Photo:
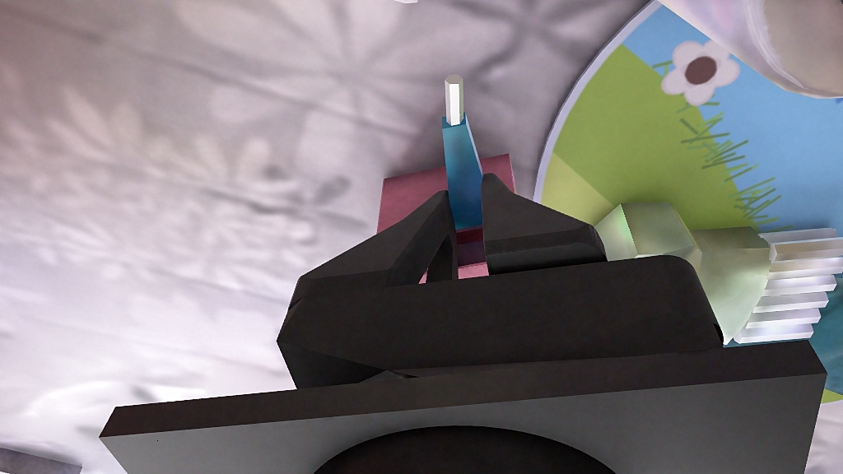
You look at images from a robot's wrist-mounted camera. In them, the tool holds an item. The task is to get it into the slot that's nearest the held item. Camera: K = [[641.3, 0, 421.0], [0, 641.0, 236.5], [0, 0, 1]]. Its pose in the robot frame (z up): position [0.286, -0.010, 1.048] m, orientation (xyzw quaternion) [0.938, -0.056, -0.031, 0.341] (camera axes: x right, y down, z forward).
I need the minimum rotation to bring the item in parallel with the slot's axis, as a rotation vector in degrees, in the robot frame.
[-9, -1, 5]

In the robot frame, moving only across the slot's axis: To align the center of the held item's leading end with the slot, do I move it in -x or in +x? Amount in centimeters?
0.0 cm

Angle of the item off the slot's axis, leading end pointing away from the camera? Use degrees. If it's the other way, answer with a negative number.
10

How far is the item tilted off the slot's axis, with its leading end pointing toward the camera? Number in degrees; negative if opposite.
-10

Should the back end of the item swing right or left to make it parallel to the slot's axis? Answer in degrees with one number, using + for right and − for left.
-3

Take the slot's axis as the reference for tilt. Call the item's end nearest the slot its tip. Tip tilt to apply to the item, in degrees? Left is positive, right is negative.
-3°

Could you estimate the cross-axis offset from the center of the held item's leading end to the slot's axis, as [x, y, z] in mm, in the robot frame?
[0.3, 0.0, 3.8]

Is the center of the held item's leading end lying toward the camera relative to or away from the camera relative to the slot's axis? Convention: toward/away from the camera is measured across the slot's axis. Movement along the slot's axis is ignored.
away

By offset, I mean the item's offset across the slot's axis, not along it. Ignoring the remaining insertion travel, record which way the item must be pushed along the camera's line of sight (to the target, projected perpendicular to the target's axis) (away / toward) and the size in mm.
Toward, 4 mm

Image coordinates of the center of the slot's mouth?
(476, 235)

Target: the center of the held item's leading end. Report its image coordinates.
(473, 221)

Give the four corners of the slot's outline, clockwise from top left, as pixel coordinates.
(453, 233), (499, 224), (500, 237), (453, 245)

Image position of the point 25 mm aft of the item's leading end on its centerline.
(462, 161)

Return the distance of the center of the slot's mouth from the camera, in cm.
19.5 cm

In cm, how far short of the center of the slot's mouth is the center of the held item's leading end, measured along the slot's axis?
0.2 cm

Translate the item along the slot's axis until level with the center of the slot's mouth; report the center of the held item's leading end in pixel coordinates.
(475, 227)
